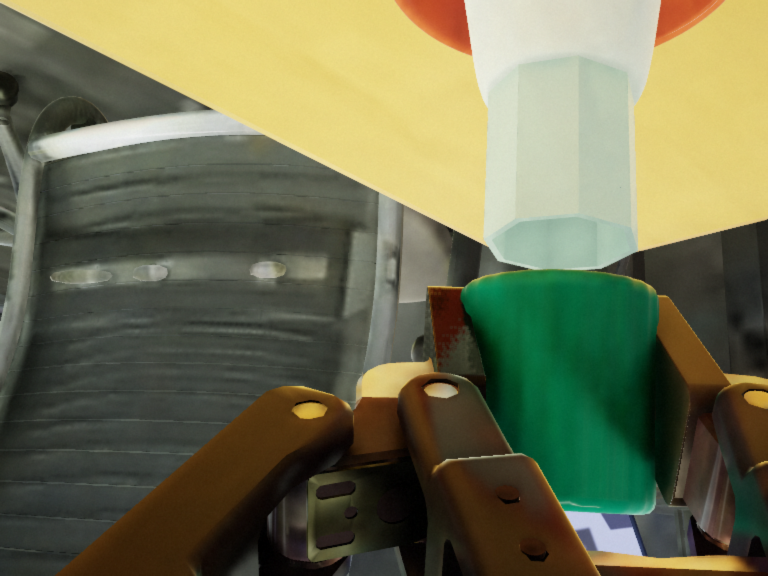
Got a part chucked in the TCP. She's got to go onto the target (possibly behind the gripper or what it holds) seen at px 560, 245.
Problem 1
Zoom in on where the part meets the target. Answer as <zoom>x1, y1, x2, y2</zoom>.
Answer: <zoom>328, 80, 768, 520</zoom>
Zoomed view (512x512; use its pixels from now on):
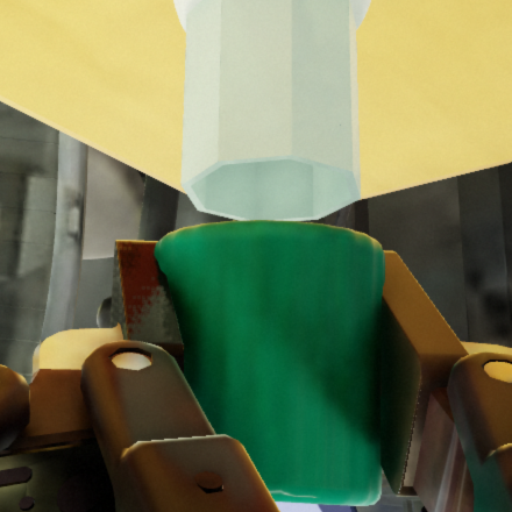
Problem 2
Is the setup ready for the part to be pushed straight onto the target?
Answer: Not yet. Tilt the part's back end 7.4 deg nearer to the camera, pivoting on its leading end. Move the part 5.6 mm further from the camera. Then guide it straight on.
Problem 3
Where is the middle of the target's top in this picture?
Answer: (270, 192)
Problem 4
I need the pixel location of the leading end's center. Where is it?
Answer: (267, 243)
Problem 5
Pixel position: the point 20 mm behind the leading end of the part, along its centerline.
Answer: (265, 373)
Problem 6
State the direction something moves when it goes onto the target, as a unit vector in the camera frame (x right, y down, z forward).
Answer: [0.06, -0.94, 0.34]
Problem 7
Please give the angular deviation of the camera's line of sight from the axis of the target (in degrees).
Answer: 67.3 deg
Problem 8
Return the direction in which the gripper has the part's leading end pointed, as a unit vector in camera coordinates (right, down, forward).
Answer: [0.06, -0.98, 0.21]
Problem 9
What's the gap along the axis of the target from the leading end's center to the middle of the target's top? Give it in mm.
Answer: 10.8 mm
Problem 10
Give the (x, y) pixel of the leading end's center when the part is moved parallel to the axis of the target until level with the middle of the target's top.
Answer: (267, 179)
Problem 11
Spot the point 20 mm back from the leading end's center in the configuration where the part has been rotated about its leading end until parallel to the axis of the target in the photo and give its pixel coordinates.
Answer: (267, 371)
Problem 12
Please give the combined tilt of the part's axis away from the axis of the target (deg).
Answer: 7.5 deg
